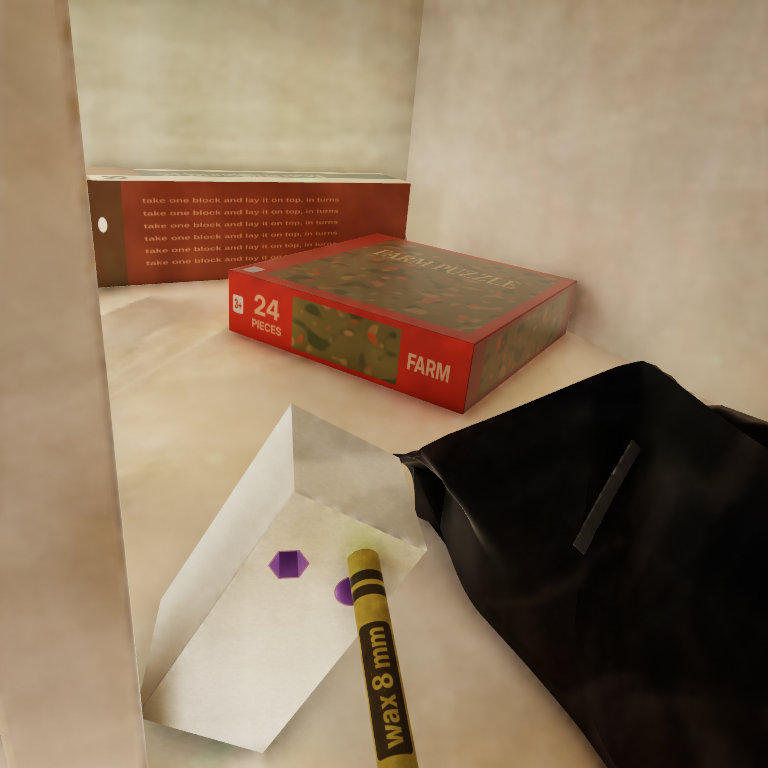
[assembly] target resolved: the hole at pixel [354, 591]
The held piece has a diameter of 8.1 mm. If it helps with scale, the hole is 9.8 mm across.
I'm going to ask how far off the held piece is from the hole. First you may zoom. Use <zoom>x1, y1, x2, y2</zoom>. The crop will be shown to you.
<zoom>270, 460, 510, 700</zoom>
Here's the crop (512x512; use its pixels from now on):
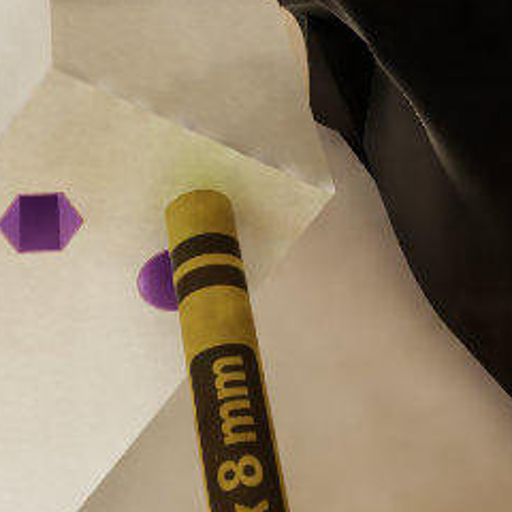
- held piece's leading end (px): x=197, y=207
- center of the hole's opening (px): x=179, y=279
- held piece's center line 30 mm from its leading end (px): x=239, y=457
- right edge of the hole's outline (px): x=218, y=272
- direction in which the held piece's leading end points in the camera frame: [-0.17, -0.65, 0.74]
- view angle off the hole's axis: 43.7 degrees
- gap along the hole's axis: 4 mm
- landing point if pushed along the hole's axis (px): x=194, y=186
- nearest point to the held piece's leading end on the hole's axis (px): x=182, y=302
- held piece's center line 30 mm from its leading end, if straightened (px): x=232, y=411
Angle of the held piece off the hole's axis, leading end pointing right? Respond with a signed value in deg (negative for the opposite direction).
0.0
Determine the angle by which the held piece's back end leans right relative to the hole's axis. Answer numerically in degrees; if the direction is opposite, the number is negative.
0.0
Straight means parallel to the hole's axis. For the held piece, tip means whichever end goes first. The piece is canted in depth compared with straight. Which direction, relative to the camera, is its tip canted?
Toward the camera
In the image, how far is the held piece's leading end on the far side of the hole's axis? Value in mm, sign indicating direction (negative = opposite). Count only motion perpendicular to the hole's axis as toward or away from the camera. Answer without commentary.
-14
